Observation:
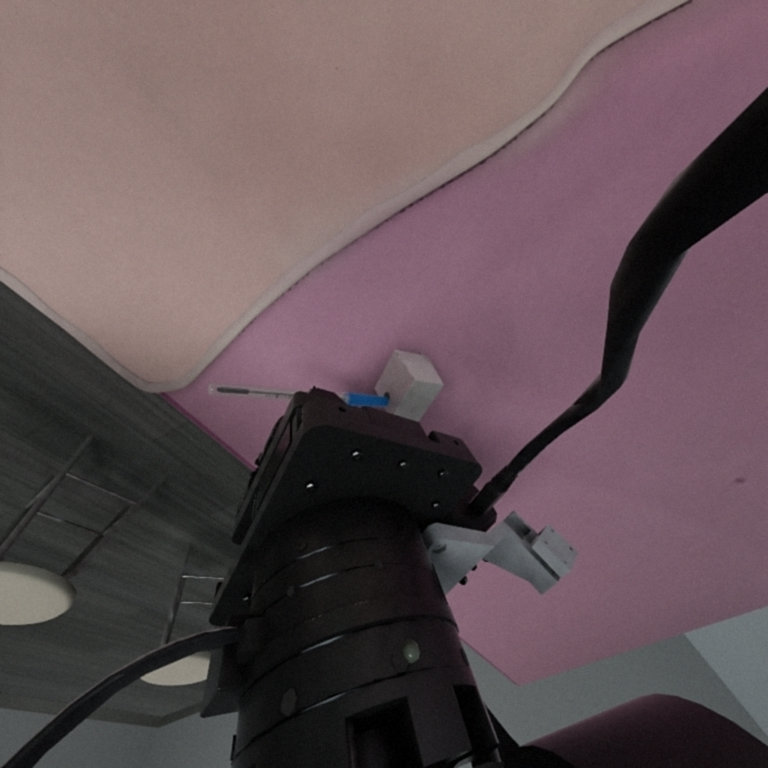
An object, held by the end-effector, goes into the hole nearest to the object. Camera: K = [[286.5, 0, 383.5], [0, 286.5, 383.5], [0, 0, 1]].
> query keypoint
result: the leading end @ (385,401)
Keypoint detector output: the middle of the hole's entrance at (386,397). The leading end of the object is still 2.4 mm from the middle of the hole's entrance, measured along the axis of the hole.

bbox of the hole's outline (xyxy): [383, 391, 389, 403]
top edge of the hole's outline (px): (387,391)
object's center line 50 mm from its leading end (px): (335,398)
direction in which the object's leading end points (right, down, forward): [0.68, 0.10, 0.72]
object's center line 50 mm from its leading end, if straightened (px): (326,396)
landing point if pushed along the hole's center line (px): (388,402)

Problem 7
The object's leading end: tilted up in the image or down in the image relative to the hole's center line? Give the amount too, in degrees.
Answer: 0°

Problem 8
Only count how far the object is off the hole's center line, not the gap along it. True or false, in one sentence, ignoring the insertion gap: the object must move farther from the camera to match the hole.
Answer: True, it must move farther from the camera.

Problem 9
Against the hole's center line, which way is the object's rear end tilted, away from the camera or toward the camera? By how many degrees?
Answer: toward, 14°
